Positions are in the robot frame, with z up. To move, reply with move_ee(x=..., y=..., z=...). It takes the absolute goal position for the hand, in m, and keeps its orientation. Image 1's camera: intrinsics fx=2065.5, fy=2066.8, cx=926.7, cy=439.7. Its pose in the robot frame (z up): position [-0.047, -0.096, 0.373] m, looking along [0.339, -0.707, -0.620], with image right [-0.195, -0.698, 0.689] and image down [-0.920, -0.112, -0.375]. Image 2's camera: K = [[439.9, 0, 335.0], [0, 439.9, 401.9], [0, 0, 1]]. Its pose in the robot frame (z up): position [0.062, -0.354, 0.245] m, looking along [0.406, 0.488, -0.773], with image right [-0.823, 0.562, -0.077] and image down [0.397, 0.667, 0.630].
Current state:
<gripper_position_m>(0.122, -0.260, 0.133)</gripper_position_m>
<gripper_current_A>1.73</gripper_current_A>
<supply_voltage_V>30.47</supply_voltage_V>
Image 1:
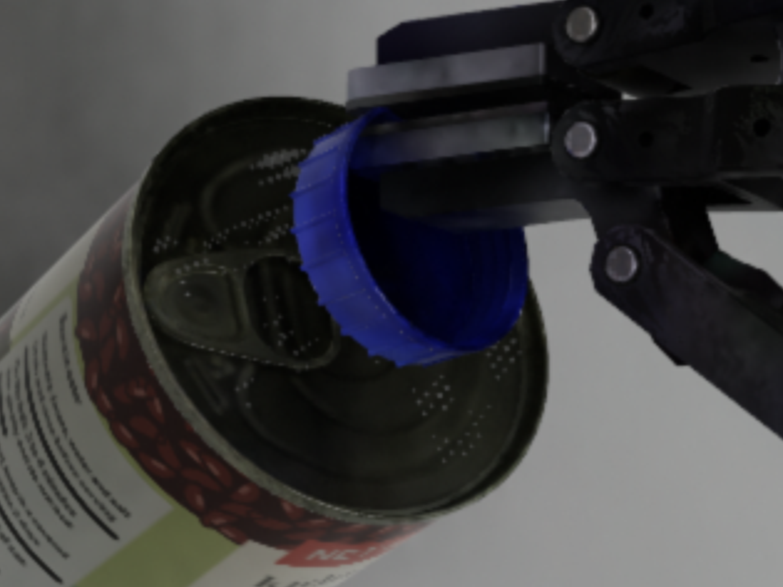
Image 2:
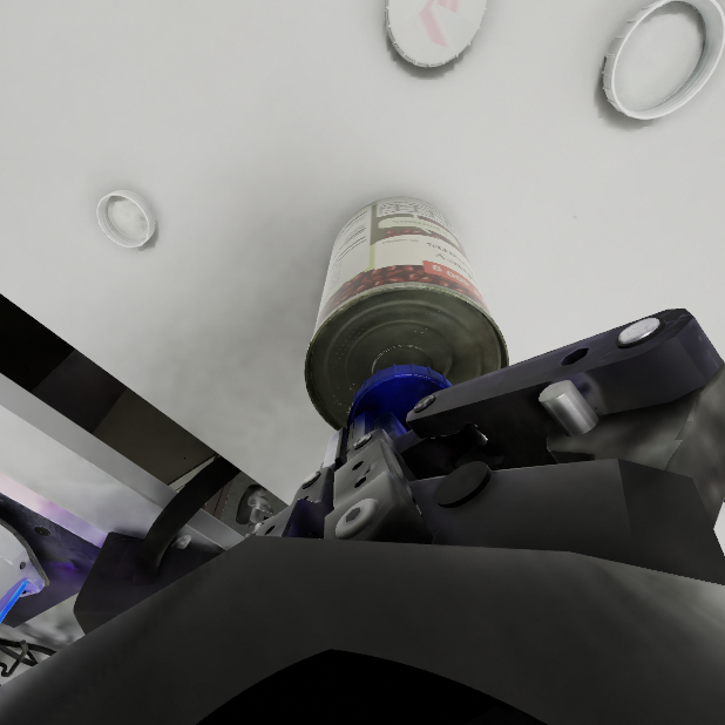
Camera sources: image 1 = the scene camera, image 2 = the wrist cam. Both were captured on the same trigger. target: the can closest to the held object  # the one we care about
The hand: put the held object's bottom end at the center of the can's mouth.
move_ee(x=0.120, y=-0.263, z=0.118)
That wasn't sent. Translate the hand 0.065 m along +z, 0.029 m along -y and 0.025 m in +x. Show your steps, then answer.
Now at (0.122, -0.260, 0.133)
Move by (0.025, -0.029, 0.065)
x: 0.122 + 0.025 = 0.147
y: -0.260 - 0.029 = -0.289
z: 0.133 + 0.065 = 0.198
Answer: move_ee(x=0.147, y=-0.289, z=0.198)
